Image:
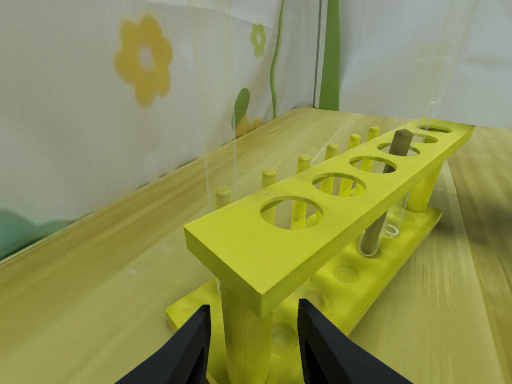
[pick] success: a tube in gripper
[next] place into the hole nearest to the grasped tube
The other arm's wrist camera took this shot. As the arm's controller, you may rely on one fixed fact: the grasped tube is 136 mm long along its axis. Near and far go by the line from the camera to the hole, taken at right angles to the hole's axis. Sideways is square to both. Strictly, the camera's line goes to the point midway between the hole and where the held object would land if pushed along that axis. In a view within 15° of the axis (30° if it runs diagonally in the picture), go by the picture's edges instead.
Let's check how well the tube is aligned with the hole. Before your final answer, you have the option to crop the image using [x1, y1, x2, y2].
[350, 10, 480, 140]
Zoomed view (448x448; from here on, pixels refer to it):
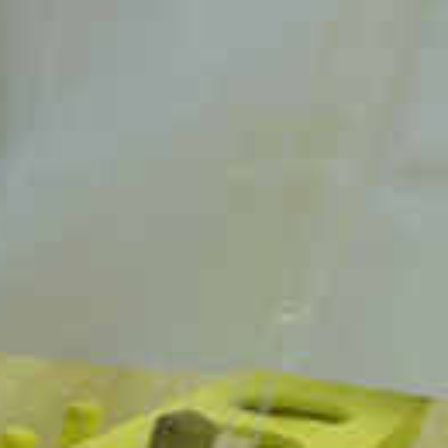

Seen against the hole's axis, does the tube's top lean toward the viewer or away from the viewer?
Away

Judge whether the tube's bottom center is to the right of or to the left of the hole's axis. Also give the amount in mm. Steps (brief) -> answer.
Bottom at (277, 330), hole at (288, 408)
Gap along the axis ≈ 15.2 mm
Pushed straight in, it lands at (254, 404)
Its miss has a component of 34.3 px to the left
Scale that way ≈ 5.44 px/mm
Offset = 34.3 / 5.44 = 6.3 mm
Answer: Left, 6.3 mm

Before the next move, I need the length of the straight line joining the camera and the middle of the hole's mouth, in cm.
23.6 cm

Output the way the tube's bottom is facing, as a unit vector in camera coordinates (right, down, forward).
[-0.07, 0.91, 0.41]

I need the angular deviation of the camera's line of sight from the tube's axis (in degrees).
87°

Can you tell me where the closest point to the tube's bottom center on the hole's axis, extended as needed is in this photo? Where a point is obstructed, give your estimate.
(313, 334)

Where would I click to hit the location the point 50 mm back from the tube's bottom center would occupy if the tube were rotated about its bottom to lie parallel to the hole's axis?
(369, 43)

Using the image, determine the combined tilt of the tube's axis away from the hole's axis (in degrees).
6°
